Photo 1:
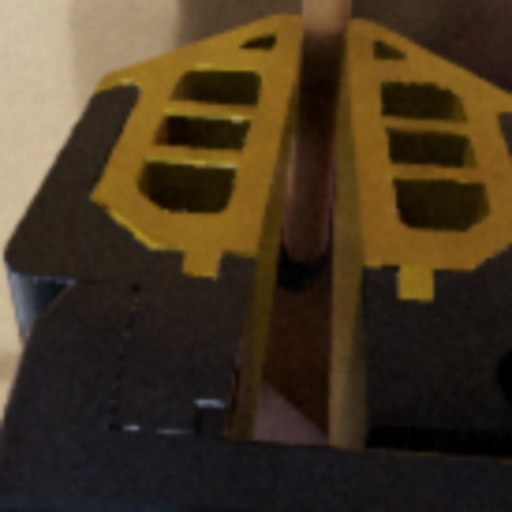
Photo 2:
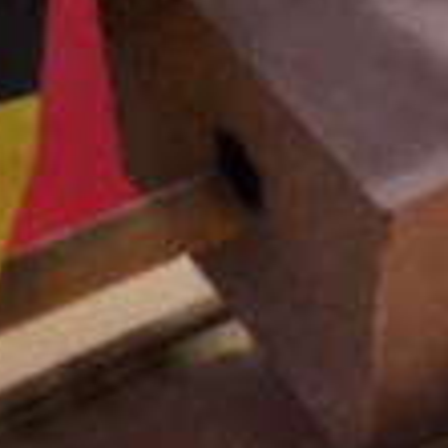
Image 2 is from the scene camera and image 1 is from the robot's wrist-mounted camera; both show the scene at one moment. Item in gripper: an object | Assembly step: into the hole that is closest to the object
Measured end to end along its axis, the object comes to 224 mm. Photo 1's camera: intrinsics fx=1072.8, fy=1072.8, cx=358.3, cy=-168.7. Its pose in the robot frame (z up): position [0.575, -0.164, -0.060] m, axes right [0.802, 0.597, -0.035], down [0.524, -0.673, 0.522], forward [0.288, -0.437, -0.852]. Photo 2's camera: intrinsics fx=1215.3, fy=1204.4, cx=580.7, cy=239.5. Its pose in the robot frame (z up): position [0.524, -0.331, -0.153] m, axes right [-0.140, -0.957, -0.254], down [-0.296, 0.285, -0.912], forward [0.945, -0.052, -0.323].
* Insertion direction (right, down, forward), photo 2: [0.75, -0.40, 0.53]
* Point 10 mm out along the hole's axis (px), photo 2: (155, 204)
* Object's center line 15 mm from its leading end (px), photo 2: (101, 253)
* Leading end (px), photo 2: (227, 200)

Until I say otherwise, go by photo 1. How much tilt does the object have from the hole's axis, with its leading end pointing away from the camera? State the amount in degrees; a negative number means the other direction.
0

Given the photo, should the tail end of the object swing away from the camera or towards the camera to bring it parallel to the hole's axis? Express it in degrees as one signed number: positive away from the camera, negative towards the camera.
0
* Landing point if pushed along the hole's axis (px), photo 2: (241, 194)
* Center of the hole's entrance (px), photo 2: (239, 170)

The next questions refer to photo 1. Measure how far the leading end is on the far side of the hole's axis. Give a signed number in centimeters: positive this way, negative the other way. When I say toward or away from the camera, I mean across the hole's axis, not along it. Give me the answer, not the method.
+0.31

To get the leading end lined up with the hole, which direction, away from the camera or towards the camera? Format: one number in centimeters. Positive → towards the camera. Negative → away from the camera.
+0.31
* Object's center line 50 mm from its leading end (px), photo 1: (324, 32)
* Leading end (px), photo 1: (304, 245)
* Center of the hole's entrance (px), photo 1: (291, 265)

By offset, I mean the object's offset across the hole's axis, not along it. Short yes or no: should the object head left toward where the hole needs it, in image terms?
Yes

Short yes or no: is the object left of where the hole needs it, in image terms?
No
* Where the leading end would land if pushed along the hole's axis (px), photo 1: (304, 251)
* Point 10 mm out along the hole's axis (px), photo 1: (295, 227)
